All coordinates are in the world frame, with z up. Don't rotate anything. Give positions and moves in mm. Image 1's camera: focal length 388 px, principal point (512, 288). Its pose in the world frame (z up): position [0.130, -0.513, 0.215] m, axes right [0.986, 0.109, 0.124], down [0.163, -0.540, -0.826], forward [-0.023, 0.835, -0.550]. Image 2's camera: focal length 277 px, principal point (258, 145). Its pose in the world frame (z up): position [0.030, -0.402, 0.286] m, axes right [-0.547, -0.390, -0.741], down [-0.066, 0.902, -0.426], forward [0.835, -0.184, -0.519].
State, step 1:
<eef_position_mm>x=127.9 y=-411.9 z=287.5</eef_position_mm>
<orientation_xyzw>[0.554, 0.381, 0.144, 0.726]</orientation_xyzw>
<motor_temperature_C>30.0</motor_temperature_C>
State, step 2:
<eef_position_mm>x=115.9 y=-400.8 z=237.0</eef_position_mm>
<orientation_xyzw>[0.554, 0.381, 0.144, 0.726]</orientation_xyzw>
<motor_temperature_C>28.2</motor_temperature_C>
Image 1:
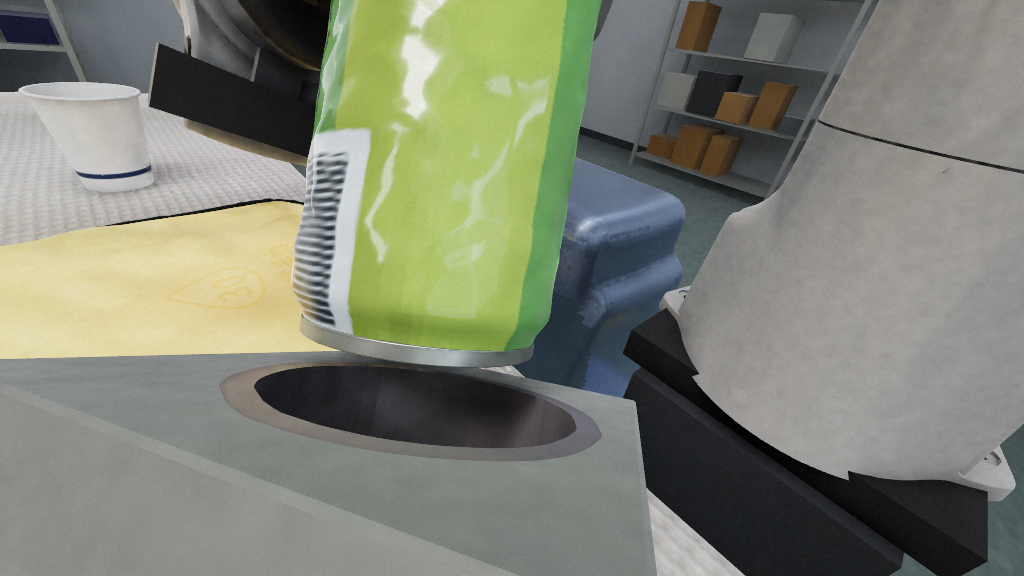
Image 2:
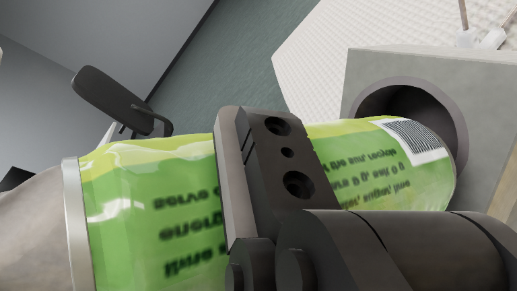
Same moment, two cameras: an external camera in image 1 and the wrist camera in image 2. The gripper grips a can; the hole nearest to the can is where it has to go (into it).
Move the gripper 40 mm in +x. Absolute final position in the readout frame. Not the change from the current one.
x=155.9 y=-400.8 z=237.0
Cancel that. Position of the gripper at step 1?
x=127.9 y=-411.9 z=287.5
